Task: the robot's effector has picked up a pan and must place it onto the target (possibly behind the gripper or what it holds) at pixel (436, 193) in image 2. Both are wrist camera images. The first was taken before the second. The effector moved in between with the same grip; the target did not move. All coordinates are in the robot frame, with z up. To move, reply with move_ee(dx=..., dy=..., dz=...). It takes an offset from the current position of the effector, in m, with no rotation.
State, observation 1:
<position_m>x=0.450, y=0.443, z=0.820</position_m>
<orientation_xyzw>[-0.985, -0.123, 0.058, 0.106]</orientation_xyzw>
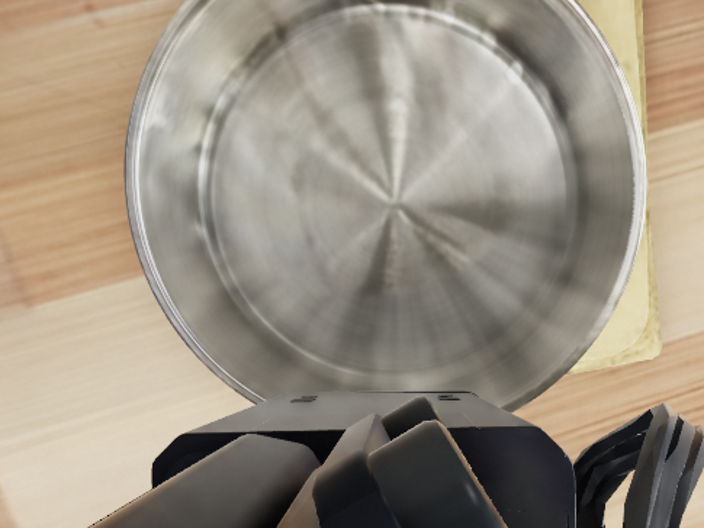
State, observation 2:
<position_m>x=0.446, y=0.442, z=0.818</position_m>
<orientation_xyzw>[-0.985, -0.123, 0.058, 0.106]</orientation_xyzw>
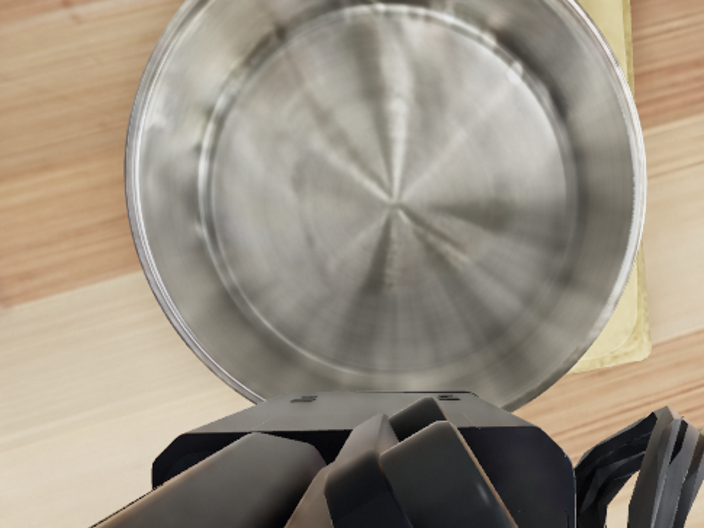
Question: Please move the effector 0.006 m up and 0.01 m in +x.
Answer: move_ee(dx=0.010, dy=0.000, dz=0.006)
